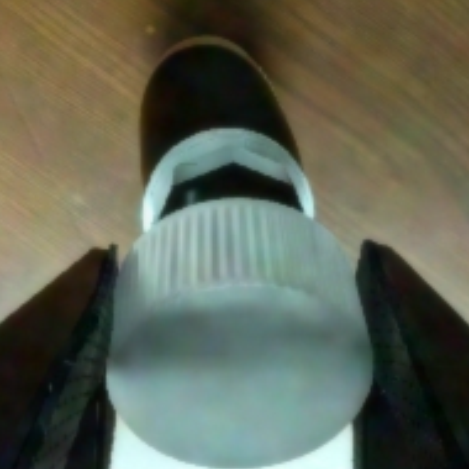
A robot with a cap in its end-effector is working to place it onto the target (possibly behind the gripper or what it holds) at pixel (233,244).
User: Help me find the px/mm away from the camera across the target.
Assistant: 6.3

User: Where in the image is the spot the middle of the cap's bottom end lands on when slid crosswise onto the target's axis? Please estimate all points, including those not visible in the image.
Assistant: [239, 288]

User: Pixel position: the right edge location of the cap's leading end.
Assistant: [354, 286]

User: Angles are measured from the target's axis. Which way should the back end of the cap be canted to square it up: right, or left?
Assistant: It should be canted right.

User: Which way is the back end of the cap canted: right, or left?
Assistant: It's canted left.

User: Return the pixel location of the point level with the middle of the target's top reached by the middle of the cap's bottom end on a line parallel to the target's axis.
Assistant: [229, 255]

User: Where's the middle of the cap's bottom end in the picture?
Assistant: [235, 301]

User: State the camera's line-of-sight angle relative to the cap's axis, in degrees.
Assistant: 38°

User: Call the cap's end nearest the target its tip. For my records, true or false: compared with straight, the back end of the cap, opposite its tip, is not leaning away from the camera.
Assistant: False

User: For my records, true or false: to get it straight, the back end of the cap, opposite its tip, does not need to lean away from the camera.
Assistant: True

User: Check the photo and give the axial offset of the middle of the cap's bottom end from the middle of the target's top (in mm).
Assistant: 17.2 mm

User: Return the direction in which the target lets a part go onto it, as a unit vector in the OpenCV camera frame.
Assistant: [-0.02, -0.16, 0.99]

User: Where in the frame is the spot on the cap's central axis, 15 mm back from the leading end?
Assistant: [240, 383]

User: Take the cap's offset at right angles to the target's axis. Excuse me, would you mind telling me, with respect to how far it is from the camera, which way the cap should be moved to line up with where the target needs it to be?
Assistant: Nearer the camera

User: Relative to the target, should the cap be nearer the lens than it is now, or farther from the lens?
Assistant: Nearer

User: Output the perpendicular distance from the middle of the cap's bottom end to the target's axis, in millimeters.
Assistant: 1.7 mm
